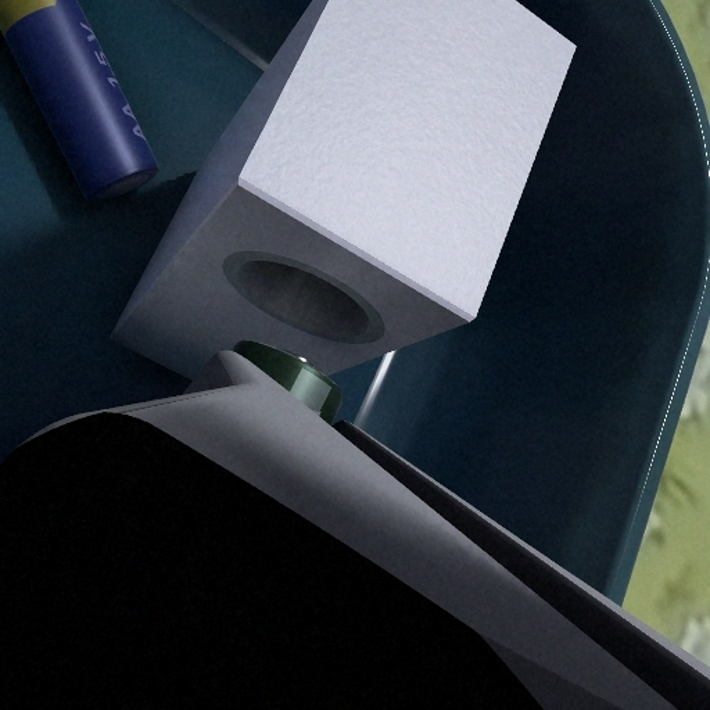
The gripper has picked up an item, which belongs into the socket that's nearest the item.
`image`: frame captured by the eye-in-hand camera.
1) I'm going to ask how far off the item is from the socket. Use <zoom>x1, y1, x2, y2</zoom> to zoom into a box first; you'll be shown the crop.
<zoom>180, 160, 470, 450</zoom>
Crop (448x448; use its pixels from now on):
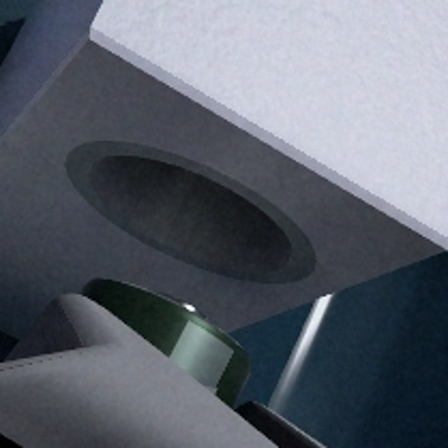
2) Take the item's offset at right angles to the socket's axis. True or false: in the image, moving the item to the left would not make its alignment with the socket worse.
True
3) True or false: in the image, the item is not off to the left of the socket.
True
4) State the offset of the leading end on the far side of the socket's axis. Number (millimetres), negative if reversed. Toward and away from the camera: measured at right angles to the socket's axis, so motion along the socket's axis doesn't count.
+0.3
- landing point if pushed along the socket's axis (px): [213, 229]
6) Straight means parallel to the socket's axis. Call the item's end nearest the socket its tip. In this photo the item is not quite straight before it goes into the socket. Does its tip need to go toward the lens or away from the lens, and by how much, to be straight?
Away from the lens, 4°
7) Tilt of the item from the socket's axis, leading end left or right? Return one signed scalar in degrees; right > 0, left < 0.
+4
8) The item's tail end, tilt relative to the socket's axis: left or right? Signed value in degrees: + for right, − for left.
-4
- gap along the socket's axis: 6.6 mm
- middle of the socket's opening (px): [189, 217]
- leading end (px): [180, 304]
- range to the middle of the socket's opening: 10.0 cm
